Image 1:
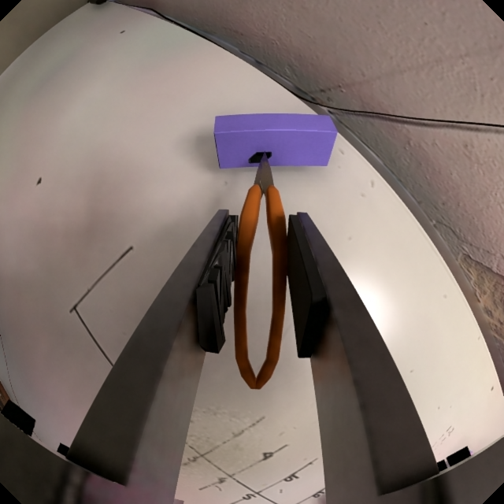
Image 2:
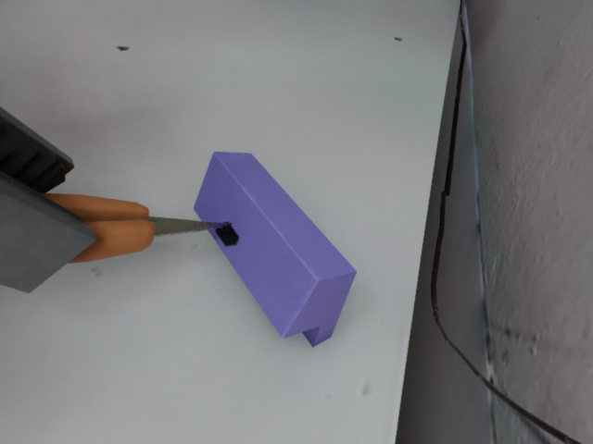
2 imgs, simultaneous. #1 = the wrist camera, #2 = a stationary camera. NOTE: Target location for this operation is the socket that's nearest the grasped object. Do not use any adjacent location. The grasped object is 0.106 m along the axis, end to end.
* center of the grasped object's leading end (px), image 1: [264, 151]
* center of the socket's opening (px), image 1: [260, 157]
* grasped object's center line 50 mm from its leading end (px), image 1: [262, 235]
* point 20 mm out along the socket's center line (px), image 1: [263, 184]
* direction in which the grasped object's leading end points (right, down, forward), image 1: [0.05, -0.90, 0.43]
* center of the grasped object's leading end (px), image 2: [231, 225]
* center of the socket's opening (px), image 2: [226, 234]
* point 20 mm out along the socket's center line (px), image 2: [171, 240]
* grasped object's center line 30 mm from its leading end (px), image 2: [137, 226]
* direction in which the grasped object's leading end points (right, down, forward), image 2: [0.78, -0.01, 0.62]
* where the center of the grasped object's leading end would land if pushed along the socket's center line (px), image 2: [235, 224]
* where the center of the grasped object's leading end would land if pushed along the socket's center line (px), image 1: [264, 149]

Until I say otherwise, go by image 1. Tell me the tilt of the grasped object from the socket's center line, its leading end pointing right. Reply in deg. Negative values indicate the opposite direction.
6

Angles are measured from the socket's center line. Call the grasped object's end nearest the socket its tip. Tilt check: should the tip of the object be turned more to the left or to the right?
left

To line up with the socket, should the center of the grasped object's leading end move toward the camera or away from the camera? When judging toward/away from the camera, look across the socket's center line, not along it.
away

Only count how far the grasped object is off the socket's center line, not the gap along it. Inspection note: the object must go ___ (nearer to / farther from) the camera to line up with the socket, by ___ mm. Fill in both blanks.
Farther from, 5.6 mm

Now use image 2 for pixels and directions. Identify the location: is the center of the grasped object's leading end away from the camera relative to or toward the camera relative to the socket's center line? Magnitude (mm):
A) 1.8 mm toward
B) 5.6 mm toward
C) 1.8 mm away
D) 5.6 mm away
B

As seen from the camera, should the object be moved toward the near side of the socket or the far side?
far

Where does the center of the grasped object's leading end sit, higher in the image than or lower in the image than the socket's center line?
higher
